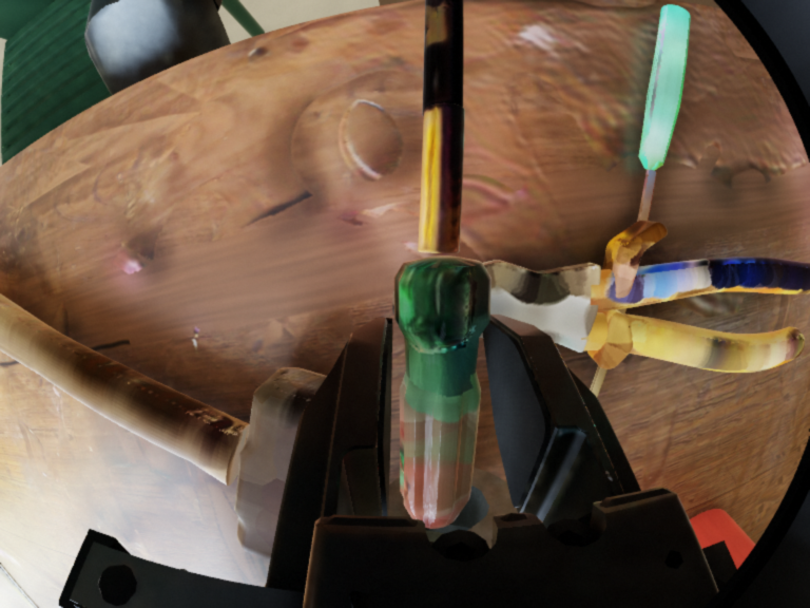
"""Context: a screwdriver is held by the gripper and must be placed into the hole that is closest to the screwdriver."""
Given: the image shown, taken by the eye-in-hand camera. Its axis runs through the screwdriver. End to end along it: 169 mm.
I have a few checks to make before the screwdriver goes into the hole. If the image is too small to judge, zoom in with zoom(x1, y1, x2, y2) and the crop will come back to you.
zoom(270, 208, 670, 608)
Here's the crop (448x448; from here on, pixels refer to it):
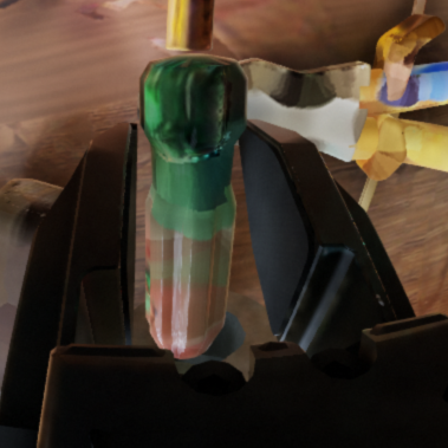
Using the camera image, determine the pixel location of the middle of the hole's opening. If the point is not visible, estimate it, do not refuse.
(200, 333)
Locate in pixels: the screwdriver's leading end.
(183, 343)
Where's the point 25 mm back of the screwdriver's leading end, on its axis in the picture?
(188, 276)
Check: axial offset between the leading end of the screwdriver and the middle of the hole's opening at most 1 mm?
yes
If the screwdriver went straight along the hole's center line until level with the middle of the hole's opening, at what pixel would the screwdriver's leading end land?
(183, 344)
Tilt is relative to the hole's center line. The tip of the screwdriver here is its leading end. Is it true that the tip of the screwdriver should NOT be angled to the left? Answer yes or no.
yes
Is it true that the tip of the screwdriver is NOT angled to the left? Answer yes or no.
no
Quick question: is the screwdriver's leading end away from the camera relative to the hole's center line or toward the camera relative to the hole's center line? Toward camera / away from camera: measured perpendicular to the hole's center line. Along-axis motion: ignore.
toward
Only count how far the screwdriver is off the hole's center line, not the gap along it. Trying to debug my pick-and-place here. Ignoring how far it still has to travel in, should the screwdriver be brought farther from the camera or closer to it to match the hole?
Farther
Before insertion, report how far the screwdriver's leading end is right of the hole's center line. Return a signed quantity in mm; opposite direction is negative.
-5.0
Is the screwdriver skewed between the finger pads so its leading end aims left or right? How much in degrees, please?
1.4° left
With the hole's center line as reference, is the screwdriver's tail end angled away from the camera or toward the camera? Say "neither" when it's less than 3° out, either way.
neither
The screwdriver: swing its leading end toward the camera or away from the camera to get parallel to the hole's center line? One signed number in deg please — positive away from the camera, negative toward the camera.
-0.4
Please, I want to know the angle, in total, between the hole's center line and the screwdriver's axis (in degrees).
3.1
